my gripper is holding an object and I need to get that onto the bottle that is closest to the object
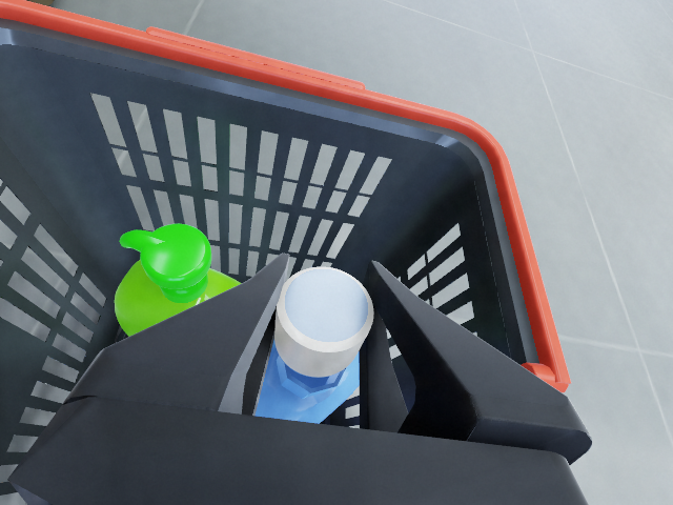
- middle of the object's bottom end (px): [317, 335]
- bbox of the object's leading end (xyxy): [274, 299, 358, 378]
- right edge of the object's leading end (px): [359, 336]
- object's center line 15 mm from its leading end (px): [323, 313]
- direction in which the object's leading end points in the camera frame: [-0.18, 0.64, 0.75]
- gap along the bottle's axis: 5.2 mm
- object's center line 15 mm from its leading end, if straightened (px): [327, 323]
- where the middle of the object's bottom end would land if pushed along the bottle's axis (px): [314, 339]
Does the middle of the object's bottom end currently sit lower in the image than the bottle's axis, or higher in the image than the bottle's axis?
higher
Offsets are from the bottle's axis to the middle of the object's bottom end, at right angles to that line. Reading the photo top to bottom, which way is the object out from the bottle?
Toward the top
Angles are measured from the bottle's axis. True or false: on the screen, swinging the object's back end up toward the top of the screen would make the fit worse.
True
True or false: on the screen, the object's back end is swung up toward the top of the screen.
True
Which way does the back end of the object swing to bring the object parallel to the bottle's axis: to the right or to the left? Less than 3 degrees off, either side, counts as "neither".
right
